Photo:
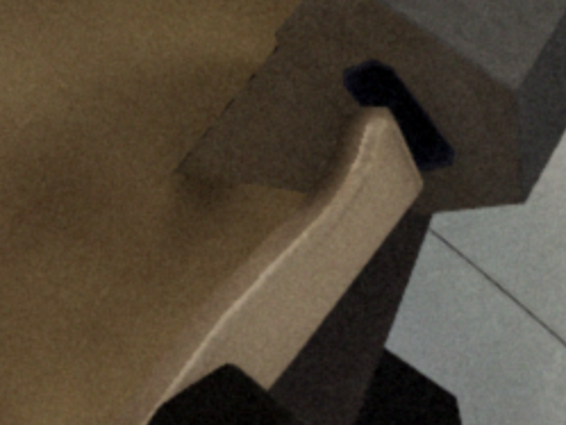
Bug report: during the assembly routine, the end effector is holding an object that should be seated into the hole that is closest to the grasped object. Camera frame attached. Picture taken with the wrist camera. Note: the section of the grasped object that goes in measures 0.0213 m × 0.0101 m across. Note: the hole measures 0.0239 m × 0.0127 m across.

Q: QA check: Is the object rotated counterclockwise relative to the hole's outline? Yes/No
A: No
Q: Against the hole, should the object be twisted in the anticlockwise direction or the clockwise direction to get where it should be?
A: anticlockwise
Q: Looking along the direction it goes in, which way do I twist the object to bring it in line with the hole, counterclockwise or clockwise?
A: Twist it 17° counterclockwise.
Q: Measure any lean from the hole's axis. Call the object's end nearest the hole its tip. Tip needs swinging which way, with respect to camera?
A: Away from the camera.
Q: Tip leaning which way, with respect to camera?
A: Toward the camera.
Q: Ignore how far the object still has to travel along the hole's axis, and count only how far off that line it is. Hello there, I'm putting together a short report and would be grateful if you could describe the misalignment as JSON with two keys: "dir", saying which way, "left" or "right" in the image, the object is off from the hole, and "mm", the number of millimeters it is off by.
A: {"dir": "right", "mm": 2.1}
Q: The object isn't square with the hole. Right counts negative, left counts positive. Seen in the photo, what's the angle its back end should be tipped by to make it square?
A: -4°
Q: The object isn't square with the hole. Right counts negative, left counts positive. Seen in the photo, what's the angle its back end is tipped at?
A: 4°
